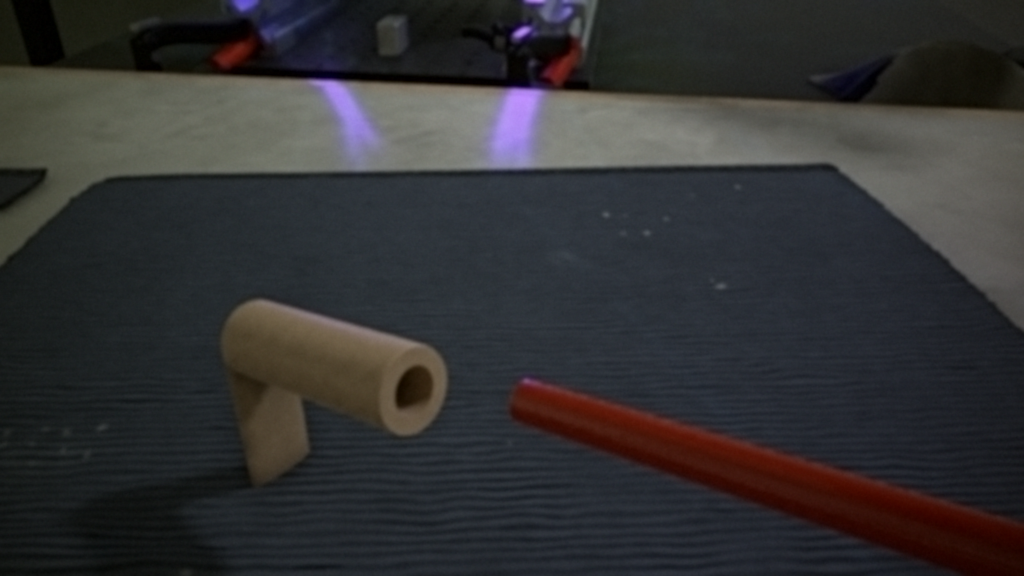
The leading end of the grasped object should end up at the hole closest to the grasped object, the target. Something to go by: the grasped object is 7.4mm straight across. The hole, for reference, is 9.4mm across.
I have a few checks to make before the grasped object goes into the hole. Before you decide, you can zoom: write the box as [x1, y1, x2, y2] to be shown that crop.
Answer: [290, 160, 670, 540]
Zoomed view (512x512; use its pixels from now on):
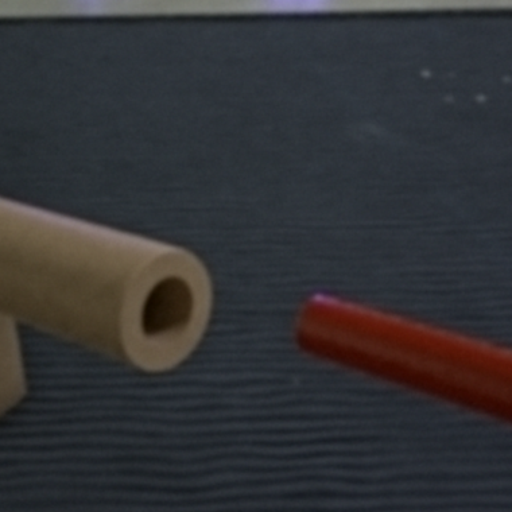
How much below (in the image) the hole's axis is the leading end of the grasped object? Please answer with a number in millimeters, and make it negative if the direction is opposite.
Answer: -3.9
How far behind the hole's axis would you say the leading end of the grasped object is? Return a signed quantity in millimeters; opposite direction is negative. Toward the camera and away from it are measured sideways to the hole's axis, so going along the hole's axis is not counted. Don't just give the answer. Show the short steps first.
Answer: Leading end at [314, 325], hole at [167, 310]
Gap along the axis ≈ 20.9 mm
Pushed straight in, it lands at [194, 288]
Its miss has a component of 18.2 px away from the viewer
Scale that way ≈ 5.18 px/mm
Offset = 18.2 / 5.18 = 3.5 mm
Answer: 3.5
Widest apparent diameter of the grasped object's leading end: 61 px
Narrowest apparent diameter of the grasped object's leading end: 35 px
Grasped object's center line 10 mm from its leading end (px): [381, 346]
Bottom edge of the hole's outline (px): [156, 345]
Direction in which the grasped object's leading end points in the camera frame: [-0.77, -0.16, 0.62]
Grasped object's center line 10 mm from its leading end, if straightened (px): [380, 345]
